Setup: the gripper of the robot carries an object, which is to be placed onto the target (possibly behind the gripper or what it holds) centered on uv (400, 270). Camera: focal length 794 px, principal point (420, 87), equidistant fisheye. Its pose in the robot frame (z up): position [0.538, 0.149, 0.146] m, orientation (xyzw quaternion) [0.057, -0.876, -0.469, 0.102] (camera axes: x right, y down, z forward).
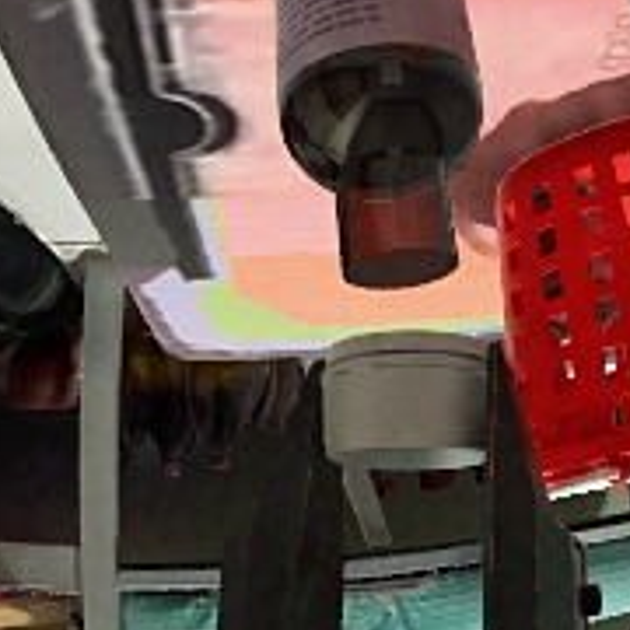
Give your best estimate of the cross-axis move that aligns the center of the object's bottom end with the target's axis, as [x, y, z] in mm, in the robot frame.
[-0.8, 3.9, 0.0]
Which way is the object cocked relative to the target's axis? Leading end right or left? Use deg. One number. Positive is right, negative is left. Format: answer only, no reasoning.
7
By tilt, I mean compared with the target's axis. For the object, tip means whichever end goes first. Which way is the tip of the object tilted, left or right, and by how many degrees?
Right, 7 degrees
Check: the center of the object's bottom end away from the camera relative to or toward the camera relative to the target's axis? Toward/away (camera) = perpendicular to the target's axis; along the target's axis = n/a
toward
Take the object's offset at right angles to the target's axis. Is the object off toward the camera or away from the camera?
toward the camera
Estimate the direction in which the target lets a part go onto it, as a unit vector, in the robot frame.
[0.00, 0.00, -1.00]
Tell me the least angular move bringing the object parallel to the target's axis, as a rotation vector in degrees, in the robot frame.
[0, -7, 0]
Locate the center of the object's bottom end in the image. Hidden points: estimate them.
(411, 352)
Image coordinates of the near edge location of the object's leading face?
(408, 327)
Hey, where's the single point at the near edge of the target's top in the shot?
(398, 248)
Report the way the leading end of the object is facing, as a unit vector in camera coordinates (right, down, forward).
[-0.01, -0.82, 0.57]
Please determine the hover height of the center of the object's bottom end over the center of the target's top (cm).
1.67 cm
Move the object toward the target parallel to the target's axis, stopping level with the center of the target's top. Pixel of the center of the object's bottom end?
(399, 263)
